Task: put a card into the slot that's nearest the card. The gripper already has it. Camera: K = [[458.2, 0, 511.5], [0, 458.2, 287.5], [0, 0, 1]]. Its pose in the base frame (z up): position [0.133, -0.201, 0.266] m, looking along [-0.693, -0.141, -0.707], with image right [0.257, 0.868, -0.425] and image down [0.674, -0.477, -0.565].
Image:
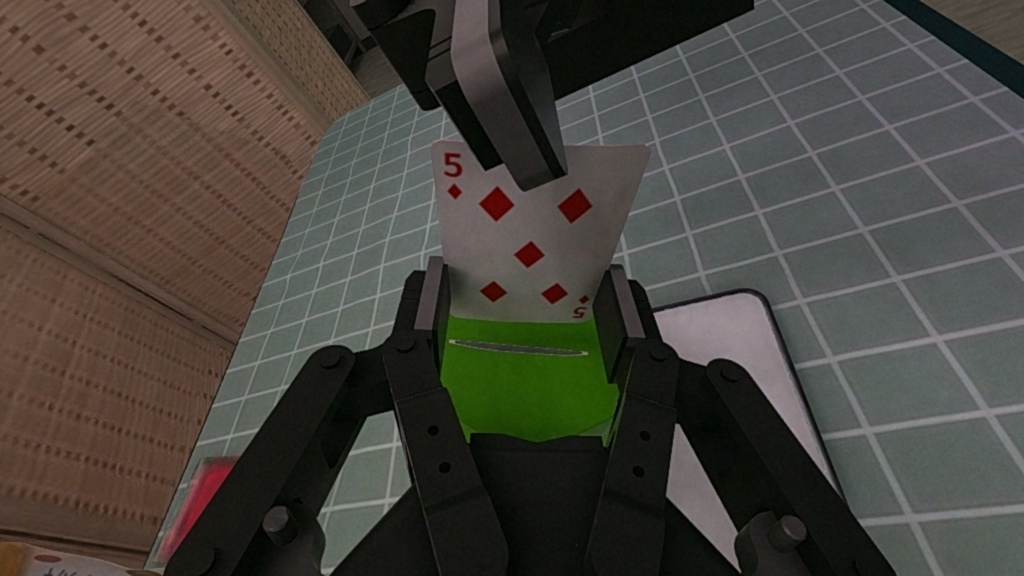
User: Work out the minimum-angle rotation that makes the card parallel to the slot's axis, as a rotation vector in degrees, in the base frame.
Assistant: [-9, -10, 7]
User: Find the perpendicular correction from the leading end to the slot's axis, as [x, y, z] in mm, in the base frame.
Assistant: [-5.0, 4.5, -3.2]
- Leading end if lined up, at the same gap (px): (529, 310)
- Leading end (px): (519, 320)
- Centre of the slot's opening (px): (519, 349)
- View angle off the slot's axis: 42°
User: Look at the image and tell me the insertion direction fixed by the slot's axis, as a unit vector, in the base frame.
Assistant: [0.00, -0.58, -0.82]
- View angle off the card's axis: 31°
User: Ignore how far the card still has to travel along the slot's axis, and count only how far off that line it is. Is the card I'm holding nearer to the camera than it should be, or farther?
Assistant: It's nearer than it should be.
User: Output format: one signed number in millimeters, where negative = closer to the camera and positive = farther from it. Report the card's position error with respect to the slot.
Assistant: -6.9
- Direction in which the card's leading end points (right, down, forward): [-0.06, 0.56, 0.82]
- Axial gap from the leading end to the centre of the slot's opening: 24.4 mm
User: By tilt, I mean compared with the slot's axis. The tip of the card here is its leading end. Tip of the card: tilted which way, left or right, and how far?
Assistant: 3° to the right
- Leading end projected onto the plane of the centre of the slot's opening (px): (510, 359)
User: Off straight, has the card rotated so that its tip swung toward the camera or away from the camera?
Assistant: Away from the camera
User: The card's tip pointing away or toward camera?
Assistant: away
